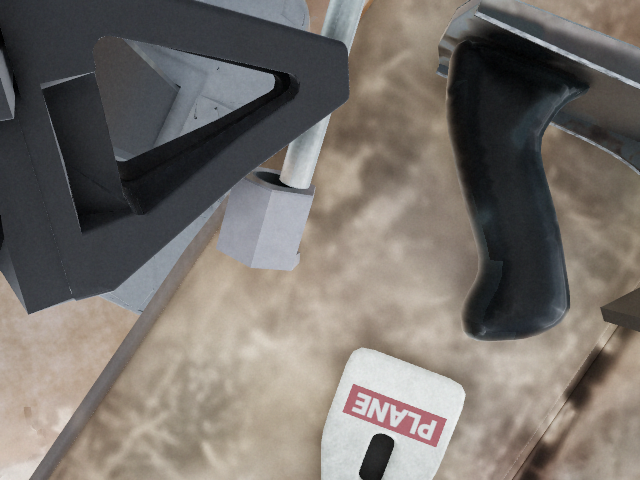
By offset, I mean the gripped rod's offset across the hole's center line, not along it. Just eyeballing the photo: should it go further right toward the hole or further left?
It should go further left.

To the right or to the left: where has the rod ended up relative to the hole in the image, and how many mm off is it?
To the right, 4.7 mm

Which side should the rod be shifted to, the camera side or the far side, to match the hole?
The far side, 7.1 mm.

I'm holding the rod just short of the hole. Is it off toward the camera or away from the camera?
It's off toward the camera.
